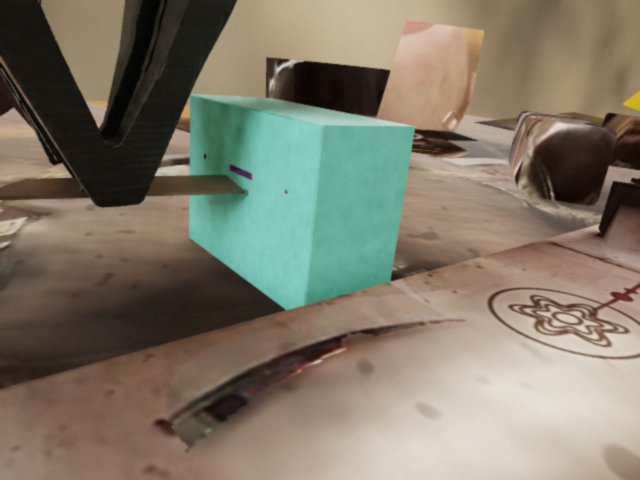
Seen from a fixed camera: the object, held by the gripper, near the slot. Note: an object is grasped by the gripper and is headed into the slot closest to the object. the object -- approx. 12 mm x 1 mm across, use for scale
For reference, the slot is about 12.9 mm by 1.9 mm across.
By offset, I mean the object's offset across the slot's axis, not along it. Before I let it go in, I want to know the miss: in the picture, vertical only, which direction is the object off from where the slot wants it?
Down
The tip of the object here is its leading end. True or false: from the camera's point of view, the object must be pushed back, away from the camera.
False
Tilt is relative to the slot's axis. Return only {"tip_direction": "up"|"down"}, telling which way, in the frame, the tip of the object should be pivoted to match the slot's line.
{"tip_direction": "up"}
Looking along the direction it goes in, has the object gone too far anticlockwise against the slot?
No
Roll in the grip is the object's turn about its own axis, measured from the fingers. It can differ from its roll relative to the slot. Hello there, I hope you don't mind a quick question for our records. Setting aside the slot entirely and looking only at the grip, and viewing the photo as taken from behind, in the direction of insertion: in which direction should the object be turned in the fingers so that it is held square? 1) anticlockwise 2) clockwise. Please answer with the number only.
1
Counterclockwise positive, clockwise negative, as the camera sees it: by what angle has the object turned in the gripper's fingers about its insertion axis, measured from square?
-8°
